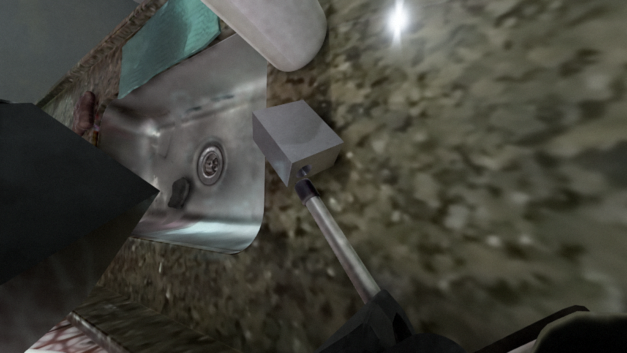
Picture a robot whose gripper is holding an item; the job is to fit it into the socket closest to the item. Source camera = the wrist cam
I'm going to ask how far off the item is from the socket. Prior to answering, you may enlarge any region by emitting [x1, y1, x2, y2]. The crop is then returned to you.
[240, 150, 350, 260]
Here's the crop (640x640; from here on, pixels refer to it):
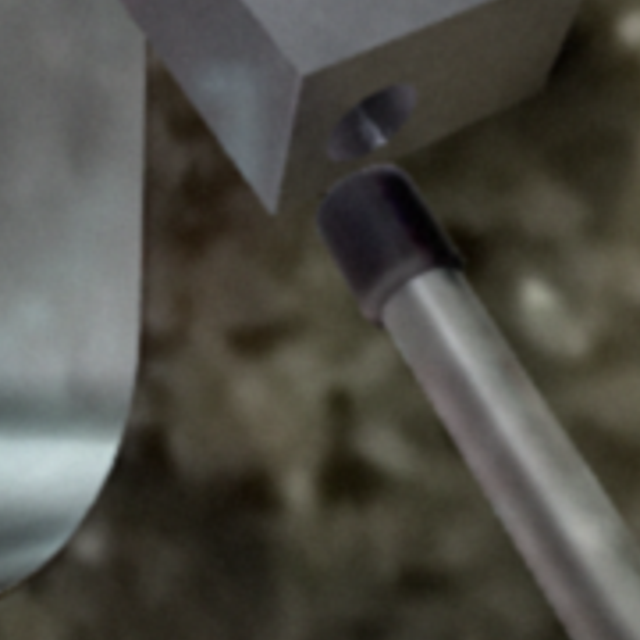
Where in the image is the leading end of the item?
(360, 198)
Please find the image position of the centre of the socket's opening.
(372, 123)
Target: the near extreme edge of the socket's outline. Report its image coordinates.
(358, 103)
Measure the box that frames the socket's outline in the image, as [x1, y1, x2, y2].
[326, 84, 417, 161]
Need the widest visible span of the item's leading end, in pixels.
107 px
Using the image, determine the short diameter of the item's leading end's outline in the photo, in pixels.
59 px
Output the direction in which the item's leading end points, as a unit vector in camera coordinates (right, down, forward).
[-0.46, -0.69, 0.55]
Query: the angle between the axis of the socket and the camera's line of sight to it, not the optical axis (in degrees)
65 degrees
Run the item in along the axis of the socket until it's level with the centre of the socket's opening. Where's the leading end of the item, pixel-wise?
(323, 149)
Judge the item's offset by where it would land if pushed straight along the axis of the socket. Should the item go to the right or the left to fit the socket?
It should go to the right.
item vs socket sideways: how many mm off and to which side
7.4 mm, left
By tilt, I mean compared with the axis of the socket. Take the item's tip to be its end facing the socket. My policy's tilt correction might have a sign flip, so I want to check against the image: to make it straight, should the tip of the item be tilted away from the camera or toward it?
The tip should be tilted toward the camera.
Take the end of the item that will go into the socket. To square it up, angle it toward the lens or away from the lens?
Toward the lens
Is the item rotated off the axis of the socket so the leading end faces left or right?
Right
